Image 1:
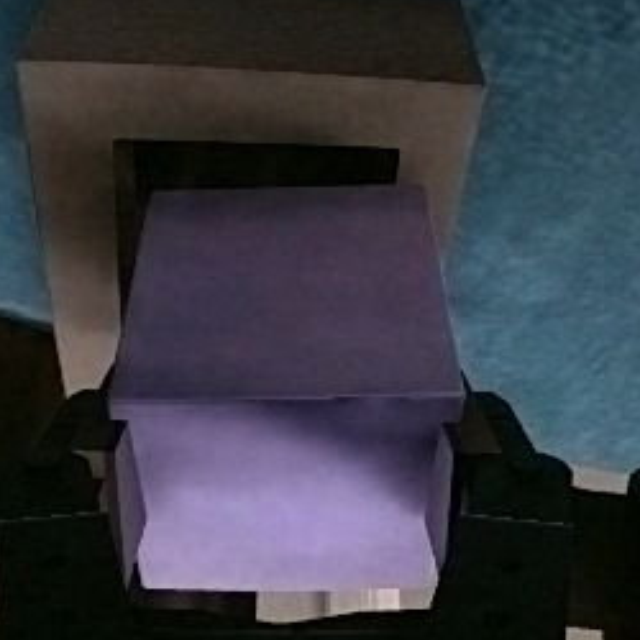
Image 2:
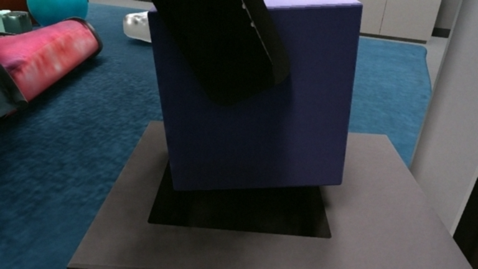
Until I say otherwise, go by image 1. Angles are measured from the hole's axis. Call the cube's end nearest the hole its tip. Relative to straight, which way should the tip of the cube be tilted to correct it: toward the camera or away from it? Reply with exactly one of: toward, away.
toward

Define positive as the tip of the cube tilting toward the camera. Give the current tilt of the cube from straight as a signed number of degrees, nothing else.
-5

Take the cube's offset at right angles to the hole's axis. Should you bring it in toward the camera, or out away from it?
In toward the camera

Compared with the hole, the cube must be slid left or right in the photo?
Left

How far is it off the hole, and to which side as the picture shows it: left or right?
7.9 mm to the right

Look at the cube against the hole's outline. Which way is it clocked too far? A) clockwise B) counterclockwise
B

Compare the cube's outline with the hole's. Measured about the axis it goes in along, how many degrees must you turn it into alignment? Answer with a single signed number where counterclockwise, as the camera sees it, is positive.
-4 degrees
